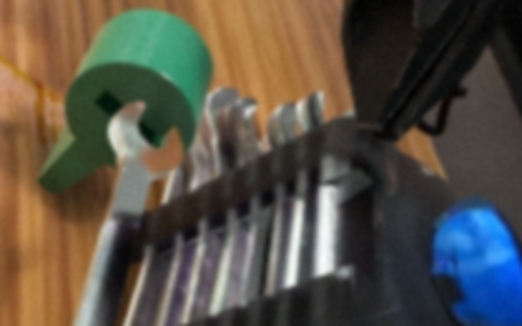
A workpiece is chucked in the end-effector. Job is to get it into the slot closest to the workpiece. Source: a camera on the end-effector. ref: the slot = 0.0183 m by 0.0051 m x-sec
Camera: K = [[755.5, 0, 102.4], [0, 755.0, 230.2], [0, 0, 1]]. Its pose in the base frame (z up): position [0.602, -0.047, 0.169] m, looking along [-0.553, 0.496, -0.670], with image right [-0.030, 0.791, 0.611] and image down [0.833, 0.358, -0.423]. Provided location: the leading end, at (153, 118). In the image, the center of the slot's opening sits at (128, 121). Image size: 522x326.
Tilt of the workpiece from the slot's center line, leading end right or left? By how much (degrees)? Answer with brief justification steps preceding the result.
Leading end at (153, 118)
50 mm back along its center line: (101, 296)
If it were straight, that would be at (90, 287)
The difference has a component of 13.6 px right
At about 5.74 px/mm, that's 13.6 / 5.74 = 2.4 mm
Its rear end leans asin(2.4 / 50) = 3° that way, so its leading end points left
Answer: Left, 3°

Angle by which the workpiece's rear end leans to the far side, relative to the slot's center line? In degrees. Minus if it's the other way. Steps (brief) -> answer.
If it were straight, the workpiece would be seen about 38° from end-on
It's seen about 40° from end-on
Its rear end leans 40 - 38 = 2° to the far side, so its leading end points to the near side
Answer: 2

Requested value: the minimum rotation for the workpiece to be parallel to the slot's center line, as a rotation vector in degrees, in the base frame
[0, 0, -3]

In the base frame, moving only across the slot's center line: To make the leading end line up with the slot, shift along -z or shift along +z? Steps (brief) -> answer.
Move right ≈ -5.1 mm, along [0.27, 0.87, 0.41]
Move to the far side ≈ 9.9 mm, along [0.12, 0.39, -0.91]
z: -5.1 × 0.41 + 9.9 × -0.91 = -11.1 mm
Answer: -z

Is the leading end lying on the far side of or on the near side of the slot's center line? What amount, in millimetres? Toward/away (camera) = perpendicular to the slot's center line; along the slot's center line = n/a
Near side, 9.9 mm

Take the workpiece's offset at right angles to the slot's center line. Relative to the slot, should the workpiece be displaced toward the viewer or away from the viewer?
Away from the viewer

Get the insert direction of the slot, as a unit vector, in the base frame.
[-0.95, 0.30, 0.00]

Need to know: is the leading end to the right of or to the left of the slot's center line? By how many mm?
Right, 5.1 mm

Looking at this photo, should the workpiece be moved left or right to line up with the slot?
It should be moved left.

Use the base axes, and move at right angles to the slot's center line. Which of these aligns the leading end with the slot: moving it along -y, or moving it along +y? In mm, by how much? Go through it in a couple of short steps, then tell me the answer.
Move right ≈ -5.1 mm, along [0.27, 0.87, 0.41]
Move to the far side ≈ 9.9 mm, along [0.12, 0.39, -0.91]
y: -5.1 × 0.87 + 9.9 × 0.39 = -0.6 mm
Answer: -y, 0.6 mm

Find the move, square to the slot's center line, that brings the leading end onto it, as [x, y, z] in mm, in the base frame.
[-0.2, -0.5, -11.1]

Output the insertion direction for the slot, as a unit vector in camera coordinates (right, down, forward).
[0.27, -0.69, 0.68]

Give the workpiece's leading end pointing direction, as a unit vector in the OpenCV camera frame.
[0.23, -0.72, 0.65]

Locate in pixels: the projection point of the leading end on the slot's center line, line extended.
(120, 142)

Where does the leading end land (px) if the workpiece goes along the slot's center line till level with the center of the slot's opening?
(161, 97)

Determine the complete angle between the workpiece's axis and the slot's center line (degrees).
3°
